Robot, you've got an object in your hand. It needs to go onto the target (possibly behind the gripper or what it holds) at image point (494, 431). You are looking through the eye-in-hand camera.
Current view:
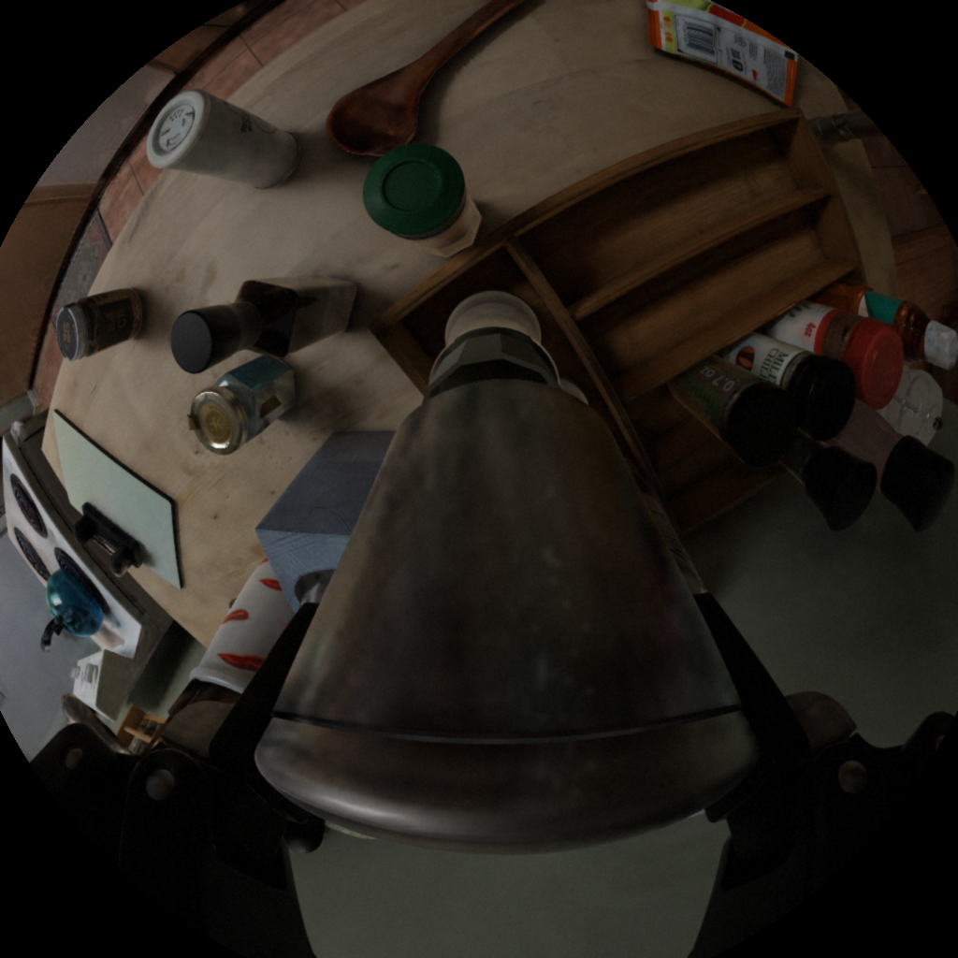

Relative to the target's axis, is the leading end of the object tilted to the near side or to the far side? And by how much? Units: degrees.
Near side, 16 degrees
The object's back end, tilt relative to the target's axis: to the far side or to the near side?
Far side
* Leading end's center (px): [503, 476]
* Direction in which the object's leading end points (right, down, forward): [0.02, -0.73, 0.68]
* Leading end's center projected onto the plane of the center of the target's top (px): [500, 429]
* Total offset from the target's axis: 1.8 mm
